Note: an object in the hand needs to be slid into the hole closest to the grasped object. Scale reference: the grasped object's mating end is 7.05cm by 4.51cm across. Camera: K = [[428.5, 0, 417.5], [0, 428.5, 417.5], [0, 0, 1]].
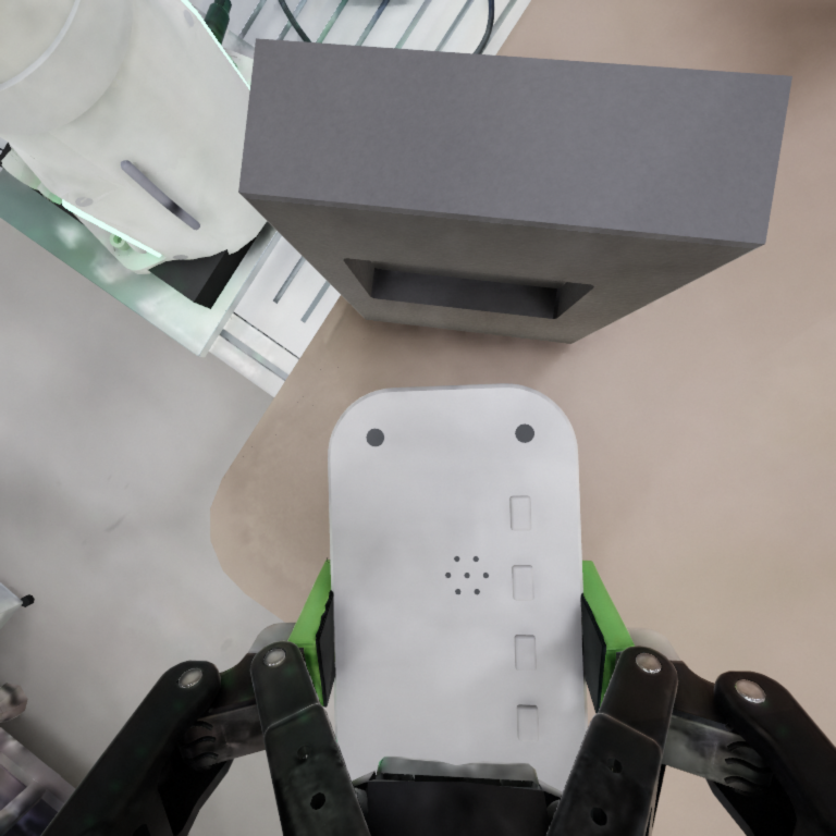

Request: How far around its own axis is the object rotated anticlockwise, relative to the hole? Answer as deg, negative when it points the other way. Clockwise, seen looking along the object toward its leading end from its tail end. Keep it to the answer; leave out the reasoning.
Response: 1

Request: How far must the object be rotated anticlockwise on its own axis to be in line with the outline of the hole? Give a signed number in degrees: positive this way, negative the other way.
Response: -1

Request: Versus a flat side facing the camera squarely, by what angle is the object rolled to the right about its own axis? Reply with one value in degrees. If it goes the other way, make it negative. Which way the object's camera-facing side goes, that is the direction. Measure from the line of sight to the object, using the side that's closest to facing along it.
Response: -1

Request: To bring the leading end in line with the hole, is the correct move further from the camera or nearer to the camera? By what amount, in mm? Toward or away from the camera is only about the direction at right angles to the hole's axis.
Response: 4.1 mm nearer

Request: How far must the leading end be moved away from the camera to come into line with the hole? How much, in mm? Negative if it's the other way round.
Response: -4.1

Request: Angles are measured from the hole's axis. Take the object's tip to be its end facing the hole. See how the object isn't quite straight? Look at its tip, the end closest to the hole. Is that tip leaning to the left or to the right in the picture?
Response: Left

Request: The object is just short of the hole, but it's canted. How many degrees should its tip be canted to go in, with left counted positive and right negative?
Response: -9°

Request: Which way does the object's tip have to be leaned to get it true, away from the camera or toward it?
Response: Toward

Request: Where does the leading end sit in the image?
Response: (448, 390)

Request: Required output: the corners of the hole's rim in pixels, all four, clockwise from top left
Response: (341, 257), (596, 285), (555, 319), (371, 298)

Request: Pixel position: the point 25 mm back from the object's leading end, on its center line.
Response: (451, 462)

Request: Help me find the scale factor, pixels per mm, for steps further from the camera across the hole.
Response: 0.8

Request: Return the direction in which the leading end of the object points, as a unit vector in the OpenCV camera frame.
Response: [-0.03, -1.00, 0.02]

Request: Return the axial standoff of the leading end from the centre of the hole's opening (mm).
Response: 33.0

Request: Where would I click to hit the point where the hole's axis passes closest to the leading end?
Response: (450, 390)

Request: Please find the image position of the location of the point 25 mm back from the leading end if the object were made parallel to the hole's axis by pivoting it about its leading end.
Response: (439, 461)

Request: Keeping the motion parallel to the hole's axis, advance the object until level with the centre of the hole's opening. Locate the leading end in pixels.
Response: (461, 295)
